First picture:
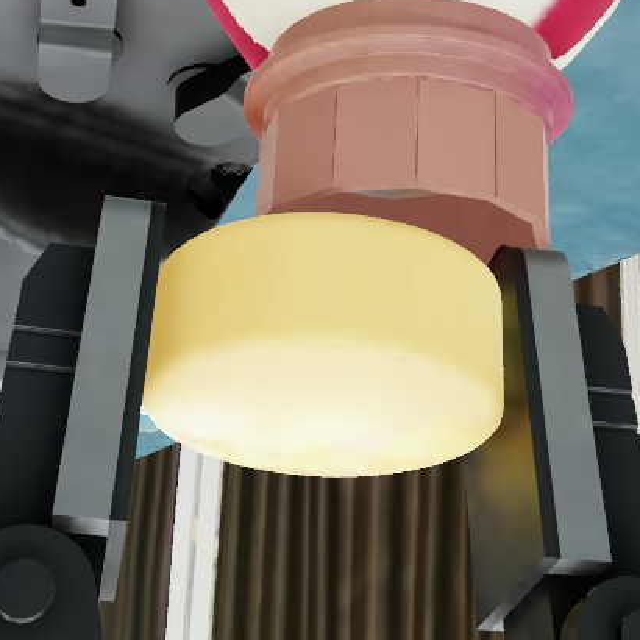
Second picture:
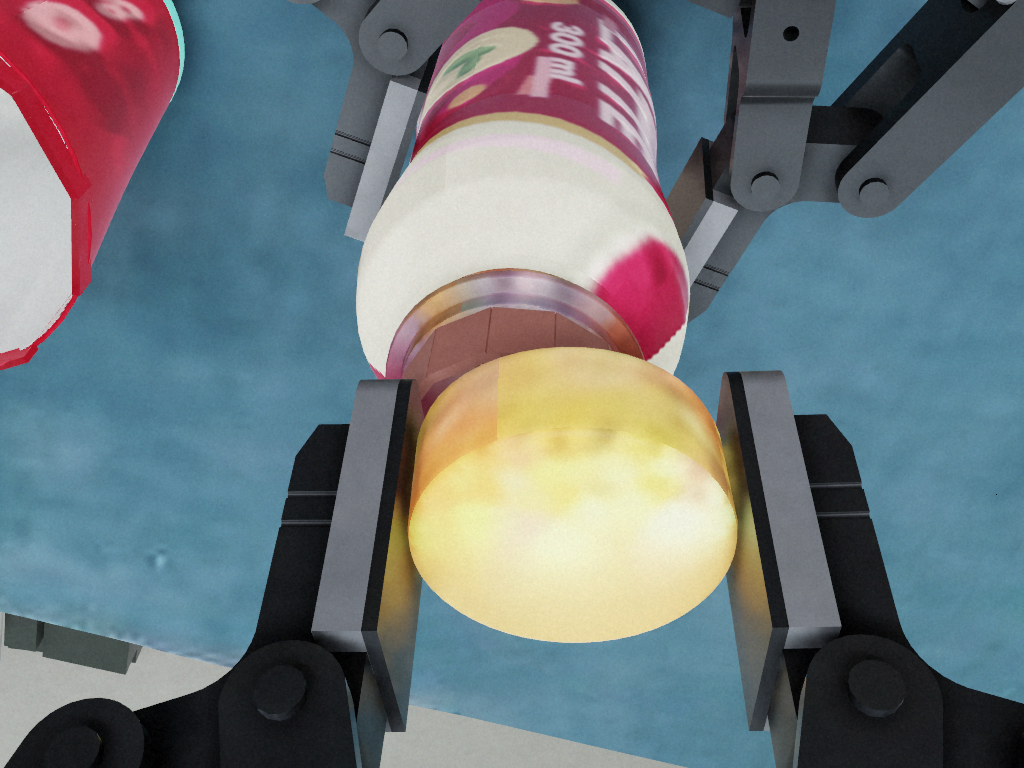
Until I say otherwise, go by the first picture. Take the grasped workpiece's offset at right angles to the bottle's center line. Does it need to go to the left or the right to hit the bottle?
right
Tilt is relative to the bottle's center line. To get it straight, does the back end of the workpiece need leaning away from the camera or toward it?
Away from the camera
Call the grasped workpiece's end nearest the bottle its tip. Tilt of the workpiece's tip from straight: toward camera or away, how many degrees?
Away, 7°
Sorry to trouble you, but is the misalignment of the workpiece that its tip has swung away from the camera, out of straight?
Yes
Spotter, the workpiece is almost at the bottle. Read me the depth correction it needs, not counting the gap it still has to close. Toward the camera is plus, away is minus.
+2 mm
